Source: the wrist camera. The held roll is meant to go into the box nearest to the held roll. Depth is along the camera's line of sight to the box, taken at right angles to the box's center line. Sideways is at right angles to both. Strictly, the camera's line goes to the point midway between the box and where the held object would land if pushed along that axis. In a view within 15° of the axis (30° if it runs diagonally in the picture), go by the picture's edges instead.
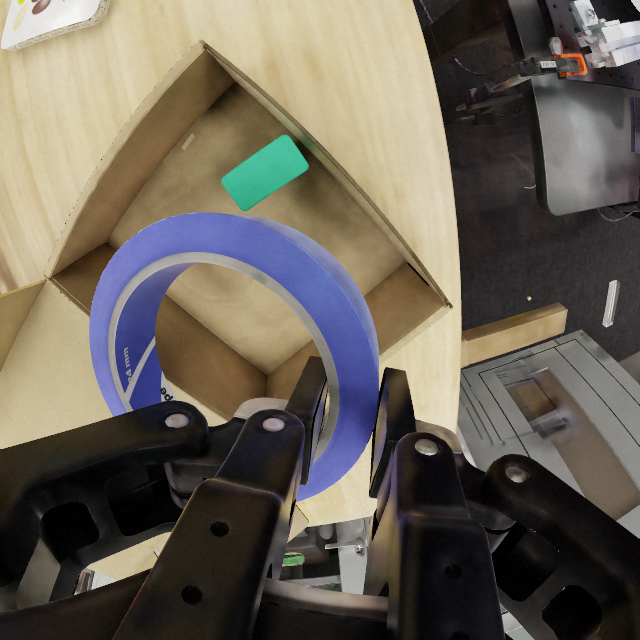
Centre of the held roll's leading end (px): (237, 357)
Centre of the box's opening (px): (228, 285)
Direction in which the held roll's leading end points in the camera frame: [0.16, -0.27, 0.95]
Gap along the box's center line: 0.0408 m
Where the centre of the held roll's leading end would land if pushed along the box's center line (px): (250, 307)
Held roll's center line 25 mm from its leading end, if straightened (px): (226, 404)
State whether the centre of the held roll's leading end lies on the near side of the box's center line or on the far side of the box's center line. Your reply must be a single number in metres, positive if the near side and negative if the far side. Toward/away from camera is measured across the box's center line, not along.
-0.0067
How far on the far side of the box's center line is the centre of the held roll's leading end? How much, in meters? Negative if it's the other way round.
0.0067
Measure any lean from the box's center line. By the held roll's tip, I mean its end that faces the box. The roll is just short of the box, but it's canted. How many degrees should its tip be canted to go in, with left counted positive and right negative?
+17.0°
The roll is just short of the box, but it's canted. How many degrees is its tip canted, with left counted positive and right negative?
-17.0°
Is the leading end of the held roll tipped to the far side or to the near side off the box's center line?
Far side
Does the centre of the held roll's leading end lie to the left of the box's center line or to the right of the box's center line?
Right
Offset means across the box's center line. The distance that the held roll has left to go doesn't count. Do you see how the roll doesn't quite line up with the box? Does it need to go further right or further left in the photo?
It needs to go further left.
